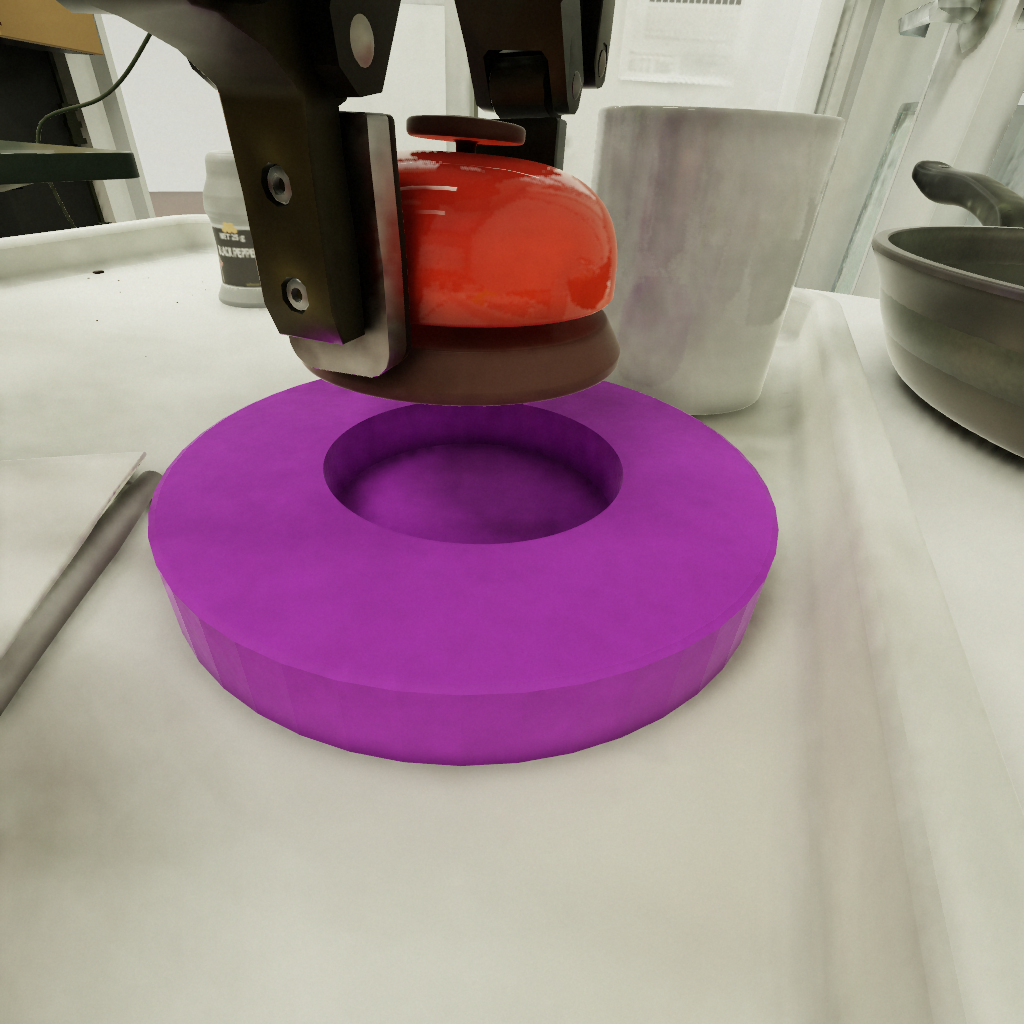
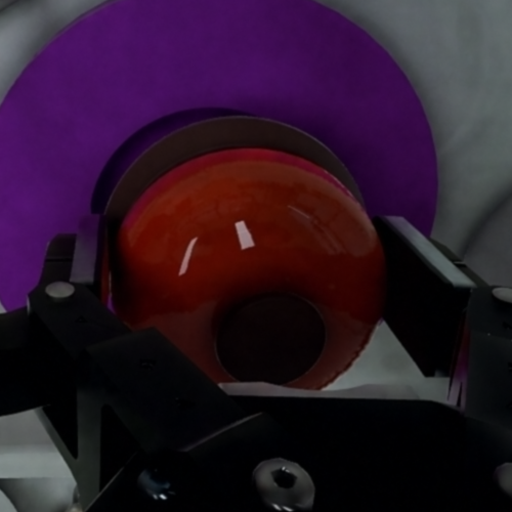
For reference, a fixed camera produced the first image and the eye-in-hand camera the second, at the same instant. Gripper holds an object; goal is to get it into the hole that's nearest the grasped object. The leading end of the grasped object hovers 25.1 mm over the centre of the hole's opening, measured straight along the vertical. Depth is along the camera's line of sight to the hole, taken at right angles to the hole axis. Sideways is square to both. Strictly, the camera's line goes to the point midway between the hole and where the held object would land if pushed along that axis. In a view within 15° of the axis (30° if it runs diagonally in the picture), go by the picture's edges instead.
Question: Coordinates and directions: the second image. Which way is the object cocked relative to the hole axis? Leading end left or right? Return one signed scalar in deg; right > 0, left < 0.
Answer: -1
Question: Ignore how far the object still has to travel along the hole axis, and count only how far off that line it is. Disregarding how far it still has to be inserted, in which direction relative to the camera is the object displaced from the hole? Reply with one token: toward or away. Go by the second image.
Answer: toward
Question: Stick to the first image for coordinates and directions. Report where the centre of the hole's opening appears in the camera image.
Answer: [475, 457]
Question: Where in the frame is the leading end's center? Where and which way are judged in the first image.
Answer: [462, 350]
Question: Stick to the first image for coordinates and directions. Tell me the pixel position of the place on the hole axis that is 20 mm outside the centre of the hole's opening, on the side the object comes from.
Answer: [476, 380]
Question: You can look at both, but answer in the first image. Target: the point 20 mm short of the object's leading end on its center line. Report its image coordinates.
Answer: [461, 257]
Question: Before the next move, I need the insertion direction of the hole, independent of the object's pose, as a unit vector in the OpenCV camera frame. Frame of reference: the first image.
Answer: [-0.05, 0.83, 0.56]
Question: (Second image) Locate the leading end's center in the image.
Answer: [229, 244]
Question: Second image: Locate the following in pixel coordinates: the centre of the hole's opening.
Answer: [204, 222]
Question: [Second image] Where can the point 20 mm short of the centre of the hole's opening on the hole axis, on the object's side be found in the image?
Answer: [214, 253]
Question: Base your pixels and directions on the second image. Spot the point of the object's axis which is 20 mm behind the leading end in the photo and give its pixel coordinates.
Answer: [245, 281]
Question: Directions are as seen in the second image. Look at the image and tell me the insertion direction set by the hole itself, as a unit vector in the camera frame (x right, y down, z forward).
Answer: [0.00, -0.36, 0.93]
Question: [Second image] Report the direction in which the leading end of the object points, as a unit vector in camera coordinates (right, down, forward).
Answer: [-0.01, -0.35, 0.94]
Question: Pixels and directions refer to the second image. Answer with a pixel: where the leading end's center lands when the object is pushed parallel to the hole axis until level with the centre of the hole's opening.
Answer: [215, 206]
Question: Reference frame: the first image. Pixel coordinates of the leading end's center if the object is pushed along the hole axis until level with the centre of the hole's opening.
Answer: [462, 447]
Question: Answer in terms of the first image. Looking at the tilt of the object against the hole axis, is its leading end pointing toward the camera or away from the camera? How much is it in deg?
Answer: 1° toward
